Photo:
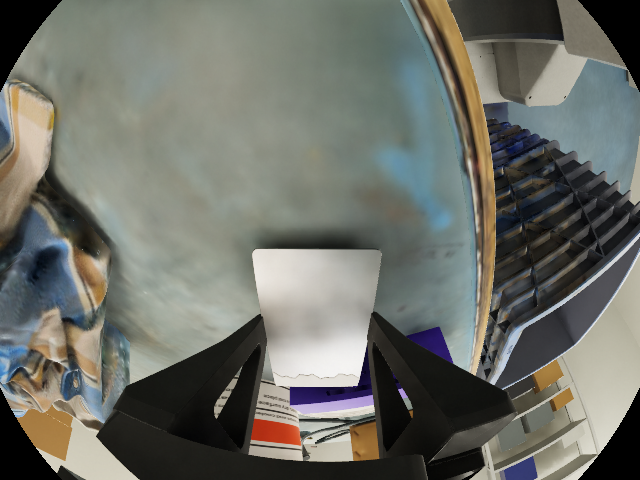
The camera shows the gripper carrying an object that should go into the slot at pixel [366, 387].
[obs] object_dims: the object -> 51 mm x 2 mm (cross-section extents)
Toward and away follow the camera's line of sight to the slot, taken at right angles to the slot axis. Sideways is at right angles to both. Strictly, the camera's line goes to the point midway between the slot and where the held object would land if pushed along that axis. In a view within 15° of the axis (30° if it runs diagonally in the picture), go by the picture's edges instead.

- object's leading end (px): (316, 386)
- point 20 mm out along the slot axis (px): (364, 377)
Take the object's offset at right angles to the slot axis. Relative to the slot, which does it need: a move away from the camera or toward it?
toward
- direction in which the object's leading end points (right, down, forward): [-0.01, 0.92, 0.40]
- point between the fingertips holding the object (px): (316, 323)
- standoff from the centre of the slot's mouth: 9.8 mm
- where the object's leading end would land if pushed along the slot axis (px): (320, 390)
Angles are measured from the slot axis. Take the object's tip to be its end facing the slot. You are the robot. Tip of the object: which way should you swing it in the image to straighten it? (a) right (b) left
a
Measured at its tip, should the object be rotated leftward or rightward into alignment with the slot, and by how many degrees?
Rightward, 18°
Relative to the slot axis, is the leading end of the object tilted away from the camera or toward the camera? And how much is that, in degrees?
toward, 8 deg
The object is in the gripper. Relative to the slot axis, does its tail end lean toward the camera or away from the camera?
away
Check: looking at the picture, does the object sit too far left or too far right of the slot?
Too far left
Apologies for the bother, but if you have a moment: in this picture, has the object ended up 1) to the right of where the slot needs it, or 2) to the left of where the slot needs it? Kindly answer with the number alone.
2
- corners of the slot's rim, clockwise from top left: (325, 391), (407, 375), (408, 380), (326, 395)
